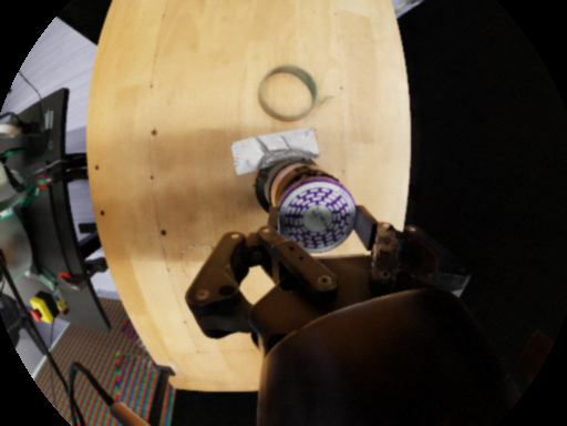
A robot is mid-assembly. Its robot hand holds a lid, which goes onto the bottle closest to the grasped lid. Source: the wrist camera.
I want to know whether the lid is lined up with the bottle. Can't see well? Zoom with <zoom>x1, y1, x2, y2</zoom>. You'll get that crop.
<zoom>240, 130, 390, 280</zoom>
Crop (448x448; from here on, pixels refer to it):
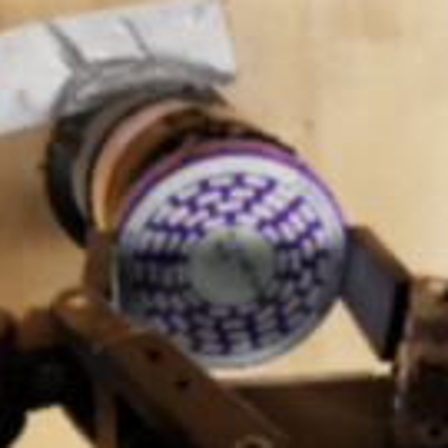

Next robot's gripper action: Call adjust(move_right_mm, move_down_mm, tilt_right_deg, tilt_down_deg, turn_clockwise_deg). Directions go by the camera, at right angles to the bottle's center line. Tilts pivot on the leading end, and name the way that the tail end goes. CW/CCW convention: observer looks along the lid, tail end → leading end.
adjust(7.3, -3.6, 8, -9, 0)
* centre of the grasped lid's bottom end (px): (227, 256)
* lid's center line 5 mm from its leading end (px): (230, 263)
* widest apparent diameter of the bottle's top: 198 px
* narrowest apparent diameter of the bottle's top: 180 px
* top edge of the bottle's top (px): (241, 130)
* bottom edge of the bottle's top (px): (232, 324)
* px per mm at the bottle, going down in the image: 3.2
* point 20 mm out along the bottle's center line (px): (261, 248)
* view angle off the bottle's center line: 23.6 degrees
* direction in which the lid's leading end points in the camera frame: [-0.02, -0.41, 0.91]
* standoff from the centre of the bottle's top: 13.2 mm
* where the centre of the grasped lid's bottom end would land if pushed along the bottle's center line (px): (213, 244)
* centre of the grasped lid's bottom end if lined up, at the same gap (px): (252, 242)
